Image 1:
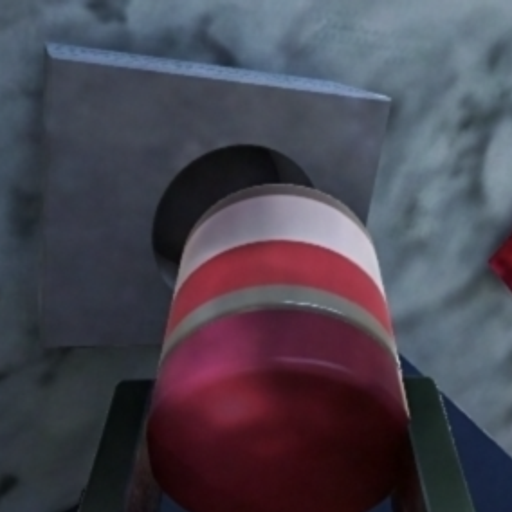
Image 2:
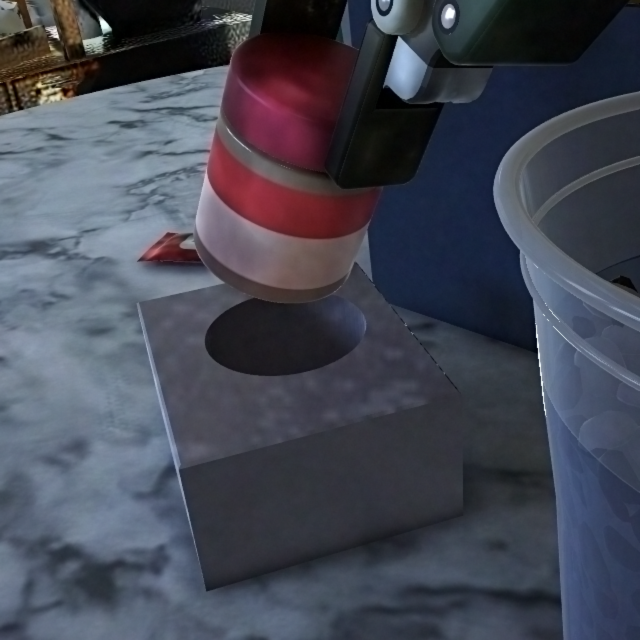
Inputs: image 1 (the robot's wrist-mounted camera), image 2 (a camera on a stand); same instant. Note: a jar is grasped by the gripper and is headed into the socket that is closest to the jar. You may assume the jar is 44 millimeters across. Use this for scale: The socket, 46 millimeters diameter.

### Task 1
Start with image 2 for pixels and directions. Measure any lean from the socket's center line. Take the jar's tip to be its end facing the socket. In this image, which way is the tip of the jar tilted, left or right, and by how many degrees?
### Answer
Left, 18.9 degrees
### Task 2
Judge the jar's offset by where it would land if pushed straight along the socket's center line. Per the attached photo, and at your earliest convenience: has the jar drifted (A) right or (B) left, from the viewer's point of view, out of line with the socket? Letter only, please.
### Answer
B
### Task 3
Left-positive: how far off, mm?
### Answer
1 mm
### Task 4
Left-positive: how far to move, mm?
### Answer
-1 mm
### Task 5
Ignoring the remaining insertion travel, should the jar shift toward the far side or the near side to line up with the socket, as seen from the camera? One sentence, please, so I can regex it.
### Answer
It should shift toward the near side.
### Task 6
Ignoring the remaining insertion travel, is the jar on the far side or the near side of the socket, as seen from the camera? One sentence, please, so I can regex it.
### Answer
It is on the far side.
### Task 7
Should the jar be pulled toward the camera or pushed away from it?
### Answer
pulled
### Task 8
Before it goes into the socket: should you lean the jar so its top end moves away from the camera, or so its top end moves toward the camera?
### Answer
away
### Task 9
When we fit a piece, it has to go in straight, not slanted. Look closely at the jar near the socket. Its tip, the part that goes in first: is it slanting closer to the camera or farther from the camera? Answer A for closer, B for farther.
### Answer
B
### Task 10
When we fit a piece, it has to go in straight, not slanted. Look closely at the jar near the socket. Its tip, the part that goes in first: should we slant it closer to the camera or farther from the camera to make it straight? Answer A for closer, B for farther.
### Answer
A
